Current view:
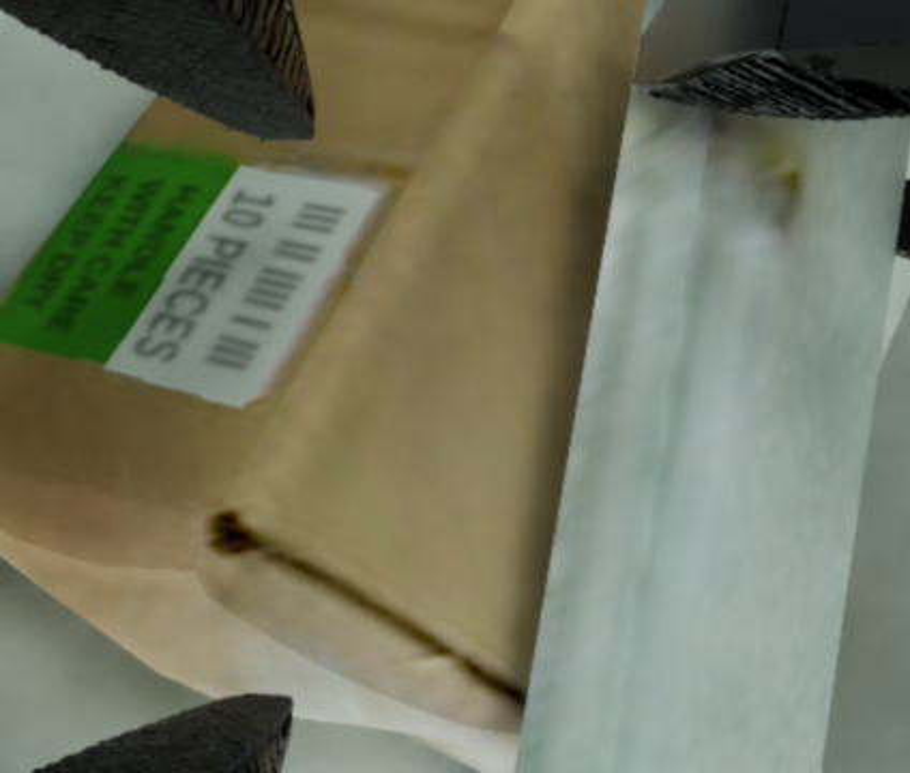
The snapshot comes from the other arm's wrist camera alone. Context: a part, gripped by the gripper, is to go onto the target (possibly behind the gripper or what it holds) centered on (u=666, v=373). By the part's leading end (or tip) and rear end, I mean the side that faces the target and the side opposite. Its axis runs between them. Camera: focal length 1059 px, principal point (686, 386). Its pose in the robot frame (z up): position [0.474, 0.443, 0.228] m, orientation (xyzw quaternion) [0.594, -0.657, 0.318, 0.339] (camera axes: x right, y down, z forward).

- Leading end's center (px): (704, 392)
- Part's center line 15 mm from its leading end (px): (762, 398)
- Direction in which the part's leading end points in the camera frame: [-0.82, -0.08, 0.56]
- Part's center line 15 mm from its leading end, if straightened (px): (762, 392)
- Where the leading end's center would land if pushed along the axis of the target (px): (625, 393)
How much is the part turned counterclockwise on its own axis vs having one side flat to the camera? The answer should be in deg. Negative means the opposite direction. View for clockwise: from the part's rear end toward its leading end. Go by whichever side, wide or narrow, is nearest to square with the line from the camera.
-7
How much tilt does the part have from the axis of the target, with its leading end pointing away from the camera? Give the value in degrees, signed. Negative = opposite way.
0
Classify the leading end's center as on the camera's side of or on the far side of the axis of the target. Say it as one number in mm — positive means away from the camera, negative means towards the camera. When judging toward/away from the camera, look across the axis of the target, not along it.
-17
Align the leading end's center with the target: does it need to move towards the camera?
No
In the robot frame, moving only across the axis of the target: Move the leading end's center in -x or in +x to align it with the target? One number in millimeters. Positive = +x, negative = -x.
3
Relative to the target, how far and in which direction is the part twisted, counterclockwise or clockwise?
It's twisted 24° counterclockwise.
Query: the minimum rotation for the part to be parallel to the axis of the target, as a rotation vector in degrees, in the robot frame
[0, 5, 0]
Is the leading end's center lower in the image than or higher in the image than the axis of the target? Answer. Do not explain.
Lower
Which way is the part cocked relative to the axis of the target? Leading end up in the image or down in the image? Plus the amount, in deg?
5° up
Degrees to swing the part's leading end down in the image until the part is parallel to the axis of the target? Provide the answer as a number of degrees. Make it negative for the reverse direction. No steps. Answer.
5
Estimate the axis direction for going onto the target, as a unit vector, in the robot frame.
[0.00, 0.00, -1.00]
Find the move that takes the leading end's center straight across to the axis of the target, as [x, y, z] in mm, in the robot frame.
[3.5, -17.1, 0.0]
